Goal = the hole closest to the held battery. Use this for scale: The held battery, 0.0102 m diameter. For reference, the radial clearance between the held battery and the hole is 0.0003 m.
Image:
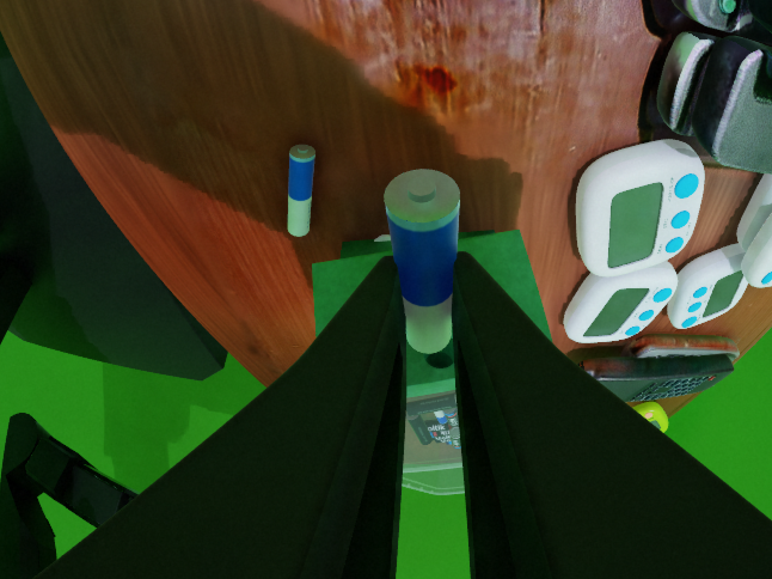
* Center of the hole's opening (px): [440, 351]
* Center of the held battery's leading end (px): [428, 333]
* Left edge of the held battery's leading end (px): [406, 334]
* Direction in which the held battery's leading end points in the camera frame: [0.11, 0.62, 0.78]
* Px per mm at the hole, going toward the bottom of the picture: 3.1
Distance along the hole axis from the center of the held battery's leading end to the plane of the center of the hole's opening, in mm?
Unclear from nearly end-on: roughly 24 to 37 mm. A side view would settle it.
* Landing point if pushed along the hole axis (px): [429, 360]
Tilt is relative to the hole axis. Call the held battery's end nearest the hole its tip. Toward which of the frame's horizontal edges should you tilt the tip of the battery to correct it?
Toward the top edge
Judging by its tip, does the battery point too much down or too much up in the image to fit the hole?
down
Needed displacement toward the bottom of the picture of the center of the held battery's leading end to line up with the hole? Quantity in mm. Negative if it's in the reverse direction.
-2.7
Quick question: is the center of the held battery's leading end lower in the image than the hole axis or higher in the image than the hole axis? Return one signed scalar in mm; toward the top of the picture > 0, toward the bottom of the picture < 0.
-2.7
